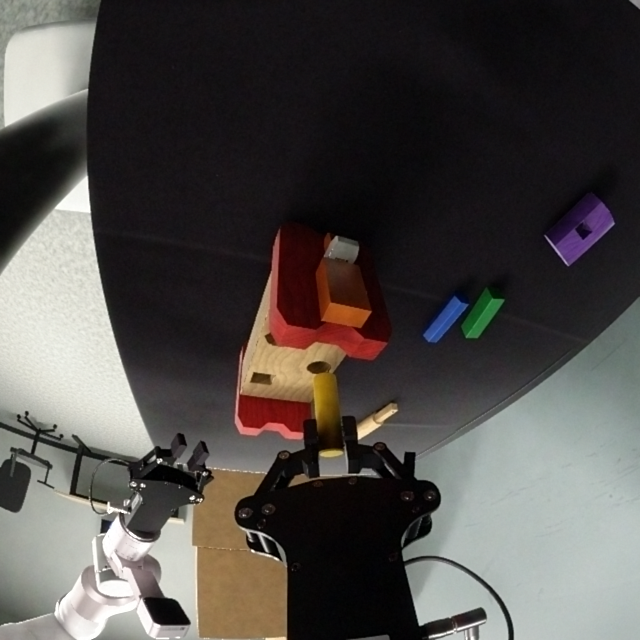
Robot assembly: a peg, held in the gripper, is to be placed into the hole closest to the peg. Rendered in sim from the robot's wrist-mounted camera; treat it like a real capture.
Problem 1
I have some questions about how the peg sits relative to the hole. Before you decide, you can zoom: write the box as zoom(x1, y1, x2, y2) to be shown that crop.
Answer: zoom(270, 340, 390, 460)
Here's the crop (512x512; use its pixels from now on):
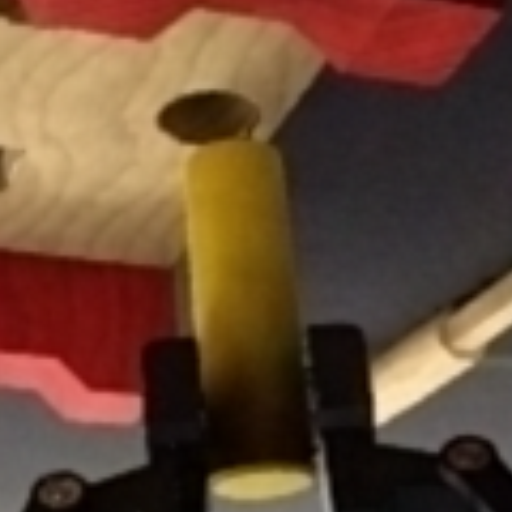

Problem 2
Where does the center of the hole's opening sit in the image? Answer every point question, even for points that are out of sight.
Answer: (208, 118)

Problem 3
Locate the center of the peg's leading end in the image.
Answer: (232, 158)

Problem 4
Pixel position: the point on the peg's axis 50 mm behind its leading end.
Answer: (260, 459)

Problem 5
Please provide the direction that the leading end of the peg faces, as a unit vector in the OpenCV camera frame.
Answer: [-0.07, -0.76, 0.64]

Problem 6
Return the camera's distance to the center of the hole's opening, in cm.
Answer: 21.6 cm

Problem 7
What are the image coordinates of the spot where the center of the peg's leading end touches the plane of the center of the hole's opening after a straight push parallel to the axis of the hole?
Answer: (229, 126)

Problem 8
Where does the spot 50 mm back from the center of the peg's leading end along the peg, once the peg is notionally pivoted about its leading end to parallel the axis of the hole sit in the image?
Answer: (258, 458)

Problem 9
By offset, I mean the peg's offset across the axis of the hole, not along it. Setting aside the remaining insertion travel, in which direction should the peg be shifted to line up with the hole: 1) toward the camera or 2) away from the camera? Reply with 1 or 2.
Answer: 1

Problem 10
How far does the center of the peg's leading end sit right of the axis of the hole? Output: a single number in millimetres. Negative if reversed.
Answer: 3

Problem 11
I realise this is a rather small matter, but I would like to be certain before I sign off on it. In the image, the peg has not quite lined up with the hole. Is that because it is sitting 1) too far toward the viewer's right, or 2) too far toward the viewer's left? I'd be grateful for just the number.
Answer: 1

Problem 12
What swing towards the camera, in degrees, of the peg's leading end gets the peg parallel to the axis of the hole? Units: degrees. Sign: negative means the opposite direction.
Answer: -0.6
